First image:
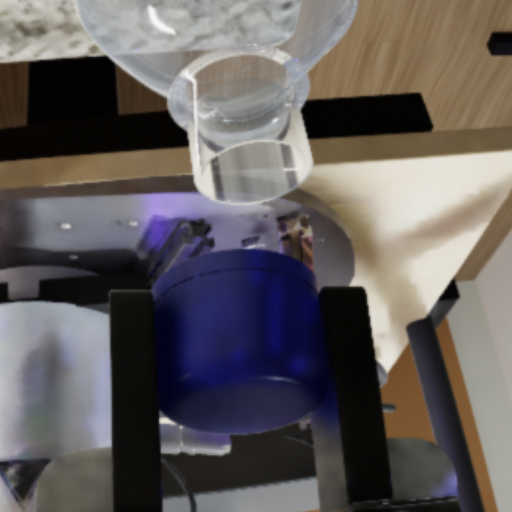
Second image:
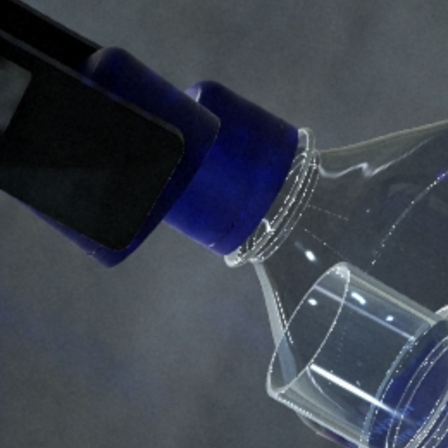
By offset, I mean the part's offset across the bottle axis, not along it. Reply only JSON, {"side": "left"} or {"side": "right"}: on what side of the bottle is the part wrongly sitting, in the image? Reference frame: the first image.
{"side": "left"}
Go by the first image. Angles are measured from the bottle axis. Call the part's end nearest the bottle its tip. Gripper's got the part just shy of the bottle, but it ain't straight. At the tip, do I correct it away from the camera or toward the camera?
Toward
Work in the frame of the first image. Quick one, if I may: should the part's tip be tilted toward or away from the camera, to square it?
Toward
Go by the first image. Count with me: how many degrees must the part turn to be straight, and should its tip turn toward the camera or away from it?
7 degrees, toward the camera.
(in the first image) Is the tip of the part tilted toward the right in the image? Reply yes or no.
yes
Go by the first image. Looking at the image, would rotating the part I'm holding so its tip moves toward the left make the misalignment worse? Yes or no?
No
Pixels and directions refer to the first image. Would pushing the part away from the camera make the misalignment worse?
No
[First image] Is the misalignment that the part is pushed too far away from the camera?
No
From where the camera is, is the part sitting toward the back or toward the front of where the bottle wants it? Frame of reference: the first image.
front
